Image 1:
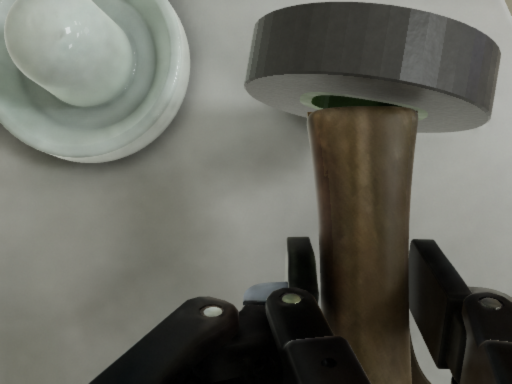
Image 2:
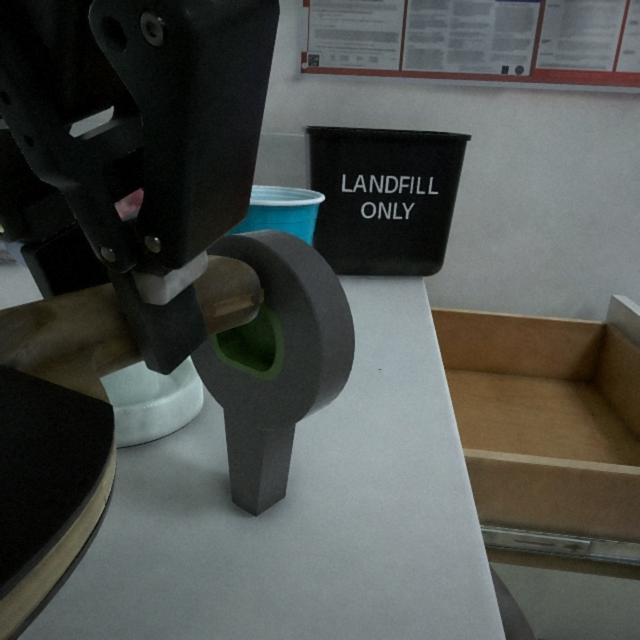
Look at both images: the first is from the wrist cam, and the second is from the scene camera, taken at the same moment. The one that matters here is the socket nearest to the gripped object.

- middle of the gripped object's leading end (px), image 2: [228, 288]
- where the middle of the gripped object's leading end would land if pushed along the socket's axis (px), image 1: [364, 94]
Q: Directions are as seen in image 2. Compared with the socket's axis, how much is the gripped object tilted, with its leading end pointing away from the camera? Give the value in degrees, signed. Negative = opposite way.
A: 10.0
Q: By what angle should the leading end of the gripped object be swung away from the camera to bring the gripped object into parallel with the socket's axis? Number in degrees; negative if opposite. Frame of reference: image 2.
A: -10.0
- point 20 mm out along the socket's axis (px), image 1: [352, 164]
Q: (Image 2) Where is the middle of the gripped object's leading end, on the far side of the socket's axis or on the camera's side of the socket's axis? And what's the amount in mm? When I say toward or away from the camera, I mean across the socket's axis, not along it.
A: camera's side, 6 mm
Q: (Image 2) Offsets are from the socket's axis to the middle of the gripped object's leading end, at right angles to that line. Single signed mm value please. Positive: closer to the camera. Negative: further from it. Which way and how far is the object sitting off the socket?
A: 6
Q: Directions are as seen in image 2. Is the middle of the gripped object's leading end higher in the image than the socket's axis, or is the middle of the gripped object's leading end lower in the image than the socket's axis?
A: higher
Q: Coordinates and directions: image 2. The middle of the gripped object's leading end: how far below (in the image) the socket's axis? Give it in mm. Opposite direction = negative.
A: -20
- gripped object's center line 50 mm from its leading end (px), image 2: [134, 320]
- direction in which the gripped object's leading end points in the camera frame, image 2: [0.47, -0.26, 0.84]
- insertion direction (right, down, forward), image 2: [0.63, -0.23, 0.74]
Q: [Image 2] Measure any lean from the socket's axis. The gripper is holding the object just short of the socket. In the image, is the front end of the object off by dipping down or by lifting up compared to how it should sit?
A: up
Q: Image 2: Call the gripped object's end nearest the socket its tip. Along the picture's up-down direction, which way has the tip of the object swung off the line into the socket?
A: Upward
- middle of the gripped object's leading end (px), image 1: [361, 112]
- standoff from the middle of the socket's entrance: 6 mm
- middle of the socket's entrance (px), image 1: [361, 108]
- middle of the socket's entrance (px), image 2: [244, 336]
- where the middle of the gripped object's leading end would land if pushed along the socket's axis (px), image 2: [239, 285]
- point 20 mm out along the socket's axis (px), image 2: [206, 349]
